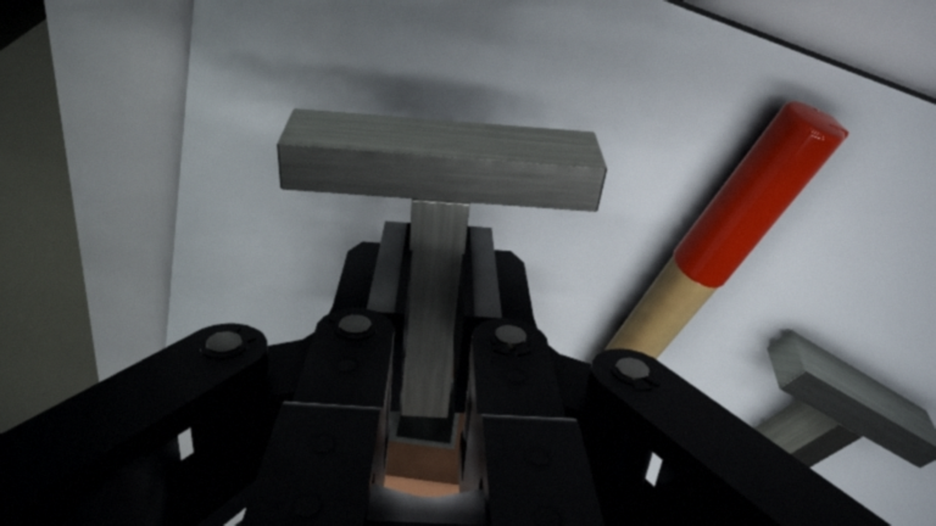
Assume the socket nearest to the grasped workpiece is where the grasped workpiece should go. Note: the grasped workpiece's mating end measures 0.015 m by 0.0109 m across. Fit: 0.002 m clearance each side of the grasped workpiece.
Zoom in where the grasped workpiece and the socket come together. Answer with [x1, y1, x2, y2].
[300, 190, 610, 500]
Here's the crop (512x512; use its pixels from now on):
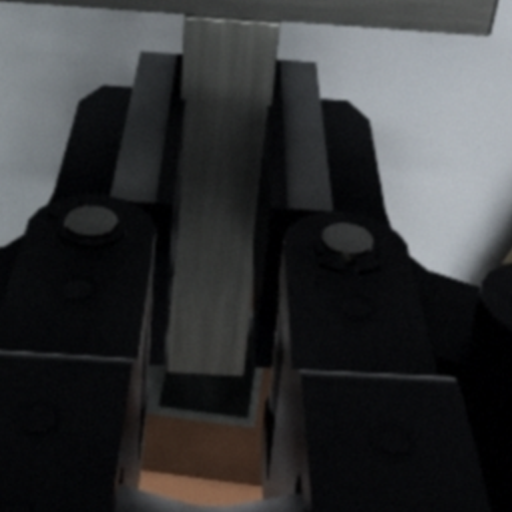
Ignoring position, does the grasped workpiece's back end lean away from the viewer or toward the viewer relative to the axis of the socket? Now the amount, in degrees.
Away, 3°
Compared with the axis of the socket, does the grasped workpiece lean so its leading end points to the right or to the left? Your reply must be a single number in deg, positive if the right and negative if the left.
-1
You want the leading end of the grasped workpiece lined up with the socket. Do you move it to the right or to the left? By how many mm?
Right, 0.1 mm
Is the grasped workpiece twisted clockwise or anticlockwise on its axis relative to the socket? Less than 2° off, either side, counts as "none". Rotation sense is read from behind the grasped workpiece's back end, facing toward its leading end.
Anticlockwise
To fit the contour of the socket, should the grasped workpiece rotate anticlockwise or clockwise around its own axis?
Clockwise
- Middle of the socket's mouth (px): (207, 360)
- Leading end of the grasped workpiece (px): (207, 336)
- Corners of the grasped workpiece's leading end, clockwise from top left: (174, 298), (244, 302), (243, 378), (167, 374)
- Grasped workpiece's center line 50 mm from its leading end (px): (228, 53)
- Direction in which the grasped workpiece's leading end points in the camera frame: [-0.09, 0.80, 0.59]
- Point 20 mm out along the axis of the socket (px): (212, 268)
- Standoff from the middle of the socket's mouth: 5.6 mm
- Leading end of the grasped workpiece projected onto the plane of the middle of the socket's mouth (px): (206, 361)
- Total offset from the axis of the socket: 0.2 mm
